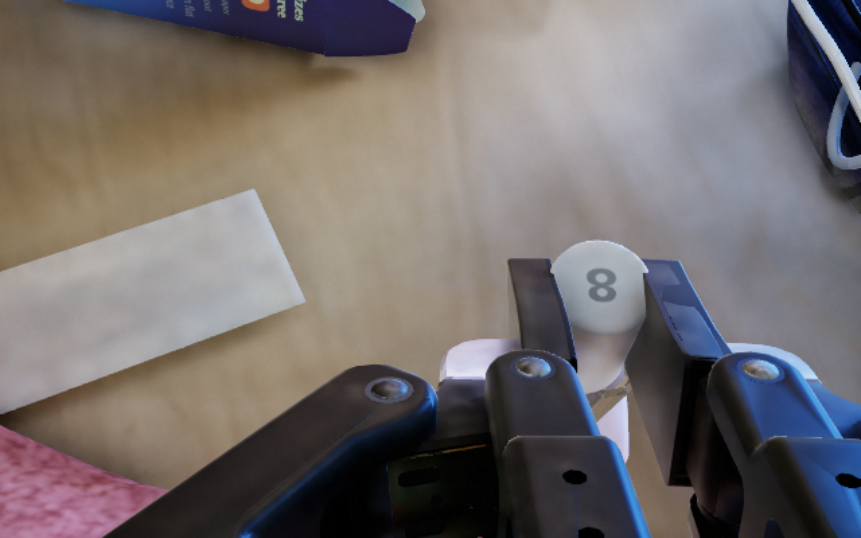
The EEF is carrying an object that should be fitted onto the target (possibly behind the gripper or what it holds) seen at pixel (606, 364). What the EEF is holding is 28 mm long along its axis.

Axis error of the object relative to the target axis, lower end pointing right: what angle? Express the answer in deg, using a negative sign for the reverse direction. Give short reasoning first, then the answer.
Lower end at [577, 349]
20 mm back along its center line: [594, 304]
If it were straight, that would be at [609, 310]
The difference has a component of 14.1 px left
At about 5.76 px/mm, that's 14.1 / 5.76 = 2.4 mm
Its upper end leans asin(2.4 / 20) = 7° that way, so its lower end points right
Answer: 7
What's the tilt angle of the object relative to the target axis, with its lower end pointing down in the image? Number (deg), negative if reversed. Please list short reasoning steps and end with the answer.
Lower end at [577, 349]
20 mm back along its center line: [594, 304]
If it were straight, that would be at [609, 310]
The difference has a component of 6.0 px up in the image
At about 5.54 px/mm, that's 6.0 / 5.54 = 1.1 mm
Its upper end leans asin(1.1 / 20) = 3° that way, so its lower end points down in the image
Answer: 3
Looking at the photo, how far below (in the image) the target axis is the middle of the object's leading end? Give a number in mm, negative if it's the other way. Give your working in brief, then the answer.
Lower end at [577, 349], target at [606, 364]
Gap along the axis ≈ 6.5 mm
Pushed straight on, it lands at [568, 359]
Its miss has a component of 3.1 px up in the image
Scale that way ≈ 4.96 px/mm
Offset = 3.1 / 4.96 = 0.6 mm
Answer: -0.6
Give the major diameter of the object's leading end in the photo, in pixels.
97 px
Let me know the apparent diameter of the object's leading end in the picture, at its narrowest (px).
87 px
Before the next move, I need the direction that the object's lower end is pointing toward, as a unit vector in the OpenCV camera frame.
[-0.01, 0.45, 0.89]
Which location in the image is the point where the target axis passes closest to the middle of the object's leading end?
[616, 354]
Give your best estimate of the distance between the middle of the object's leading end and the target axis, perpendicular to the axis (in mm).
7.5 mm
